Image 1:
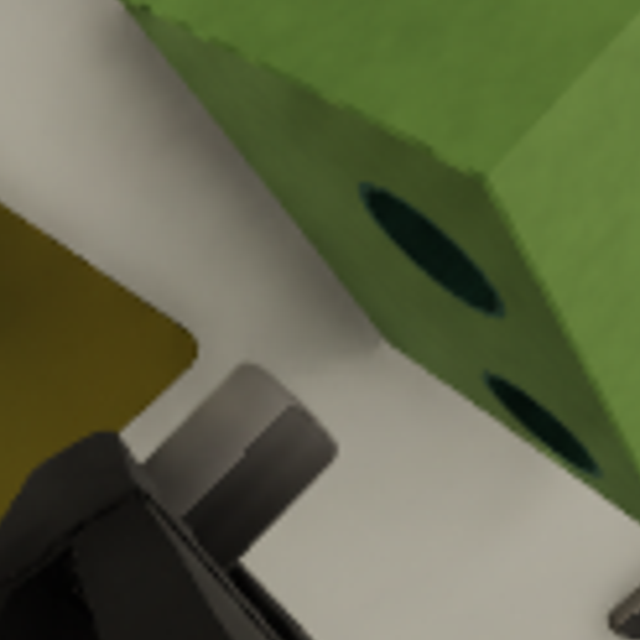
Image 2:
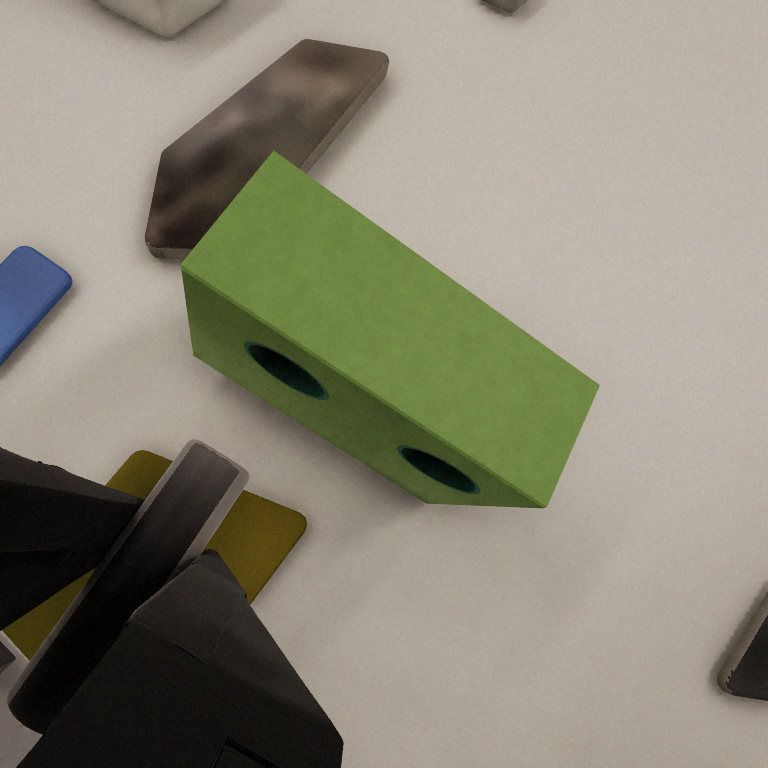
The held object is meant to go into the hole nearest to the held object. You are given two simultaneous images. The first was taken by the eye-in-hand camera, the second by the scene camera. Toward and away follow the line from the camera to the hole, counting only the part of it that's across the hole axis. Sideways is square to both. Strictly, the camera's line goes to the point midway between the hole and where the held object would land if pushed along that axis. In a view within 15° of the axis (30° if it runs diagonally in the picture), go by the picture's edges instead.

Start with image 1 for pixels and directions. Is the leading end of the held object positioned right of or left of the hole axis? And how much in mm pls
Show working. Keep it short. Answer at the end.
Leading end at [296, 401], hole at [430, 251]
Gap along the axis ≈ 24.6 mm
Pushed straight in, it lands at [434, 249]
Its miss has a component of 2.0 px right
Scale that way ≈ 8.32 px/mm
Offset = 2.0 / 8.32 = 0.2 mm
Final answer: 0.2 mm right
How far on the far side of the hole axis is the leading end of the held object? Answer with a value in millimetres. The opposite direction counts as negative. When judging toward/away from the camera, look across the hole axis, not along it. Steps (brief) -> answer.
Image 1: leading end at [296, 401], hole at [430, 251]
Image 2: leading end at [222, 455], hole at [286, 372]
Let g be the gap along the axis, d the offset away from image 1's camera, and s the offset to the right in image 1
s ≈ 0.2 mm
In image 1 it looks 23.5 mm out along the axis: 0.97 g + 0.22 d = 23.5
In image 2 it looks -1.4 mm across the axis (right is positive): 0.77 d + 0.64 s = -1.4
Solving: g = 24.7 mm, d = -2.0 mm
Final answer: -2.0
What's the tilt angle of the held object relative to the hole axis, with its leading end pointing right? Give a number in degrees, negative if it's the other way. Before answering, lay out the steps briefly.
Leading end at [296, 401]
10 mm back along its center line: [237, 462]
If it were straight, that would be at [239, 464]
The difference has a component of 2.7 px left
At about 8.55 px/mm, that's 2.7 / 8.55 = 0.3 mm
Its tail end leans asin(0.3 / 10) = 2° that way, so its leading end points right
Final answer: 2
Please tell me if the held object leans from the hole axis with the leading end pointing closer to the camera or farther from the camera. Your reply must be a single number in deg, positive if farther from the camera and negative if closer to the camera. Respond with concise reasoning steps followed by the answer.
If it were straight, the held object would be seen about 86° from end-on
It's seen about 87° from end-on
Its tail end leans 87 - 86 = 1° farther from the camera, so its leading end points closer to the camera
Final answer: -1
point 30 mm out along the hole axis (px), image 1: [263, 434]
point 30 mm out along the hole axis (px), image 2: [214, 479]
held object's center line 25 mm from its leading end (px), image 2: [153, 556]
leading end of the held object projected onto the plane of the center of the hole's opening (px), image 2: [282, 367]
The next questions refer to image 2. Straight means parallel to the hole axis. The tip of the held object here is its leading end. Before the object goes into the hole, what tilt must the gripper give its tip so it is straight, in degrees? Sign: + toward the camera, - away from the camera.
-2°
